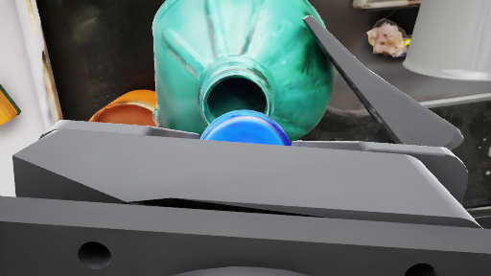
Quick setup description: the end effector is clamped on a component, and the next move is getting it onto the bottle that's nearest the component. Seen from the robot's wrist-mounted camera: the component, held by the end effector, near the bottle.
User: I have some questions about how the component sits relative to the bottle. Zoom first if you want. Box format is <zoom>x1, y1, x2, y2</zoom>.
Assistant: <zoom>100, 10, 350, 260</zoom>
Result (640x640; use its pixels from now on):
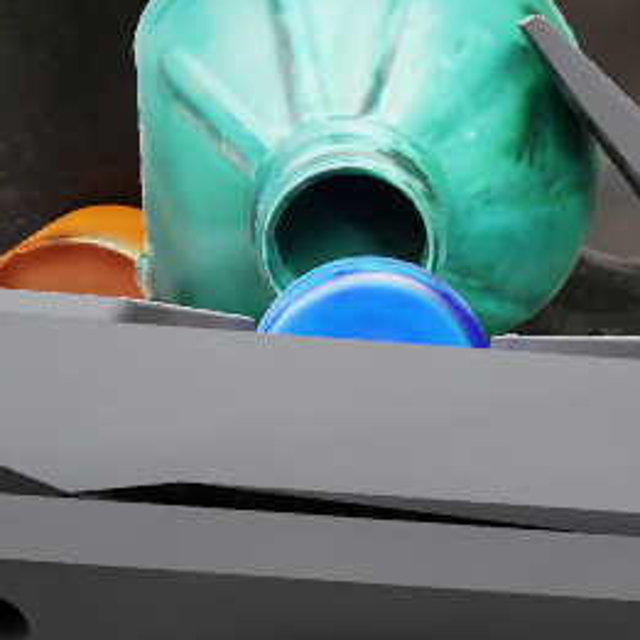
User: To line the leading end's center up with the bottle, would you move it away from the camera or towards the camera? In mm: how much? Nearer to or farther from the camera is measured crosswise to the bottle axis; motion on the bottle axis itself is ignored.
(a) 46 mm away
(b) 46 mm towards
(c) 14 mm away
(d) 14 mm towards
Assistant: d
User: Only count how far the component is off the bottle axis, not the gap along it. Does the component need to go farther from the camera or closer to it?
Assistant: Closer to the camera, by 14 mm.
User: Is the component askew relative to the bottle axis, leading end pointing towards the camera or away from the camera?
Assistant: Away
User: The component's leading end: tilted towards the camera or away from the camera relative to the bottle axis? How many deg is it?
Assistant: 17.1° away
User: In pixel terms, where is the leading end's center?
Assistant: (369, 377)
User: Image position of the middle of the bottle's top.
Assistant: (350, 251)
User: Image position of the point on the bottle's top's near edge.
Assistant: (350, 162)
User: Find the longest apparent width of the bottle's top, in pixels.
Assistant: 178
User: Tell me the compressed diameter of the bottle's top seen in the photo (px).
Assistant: 170
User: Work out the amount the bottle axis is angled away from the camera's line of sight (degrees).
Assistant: 16.2
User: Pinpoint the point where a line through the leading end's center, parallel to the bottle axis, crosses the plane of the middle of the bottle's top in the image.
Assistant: (368, 339)
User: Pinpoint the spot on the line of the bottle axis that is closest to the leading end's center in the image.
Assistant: (349, 282)
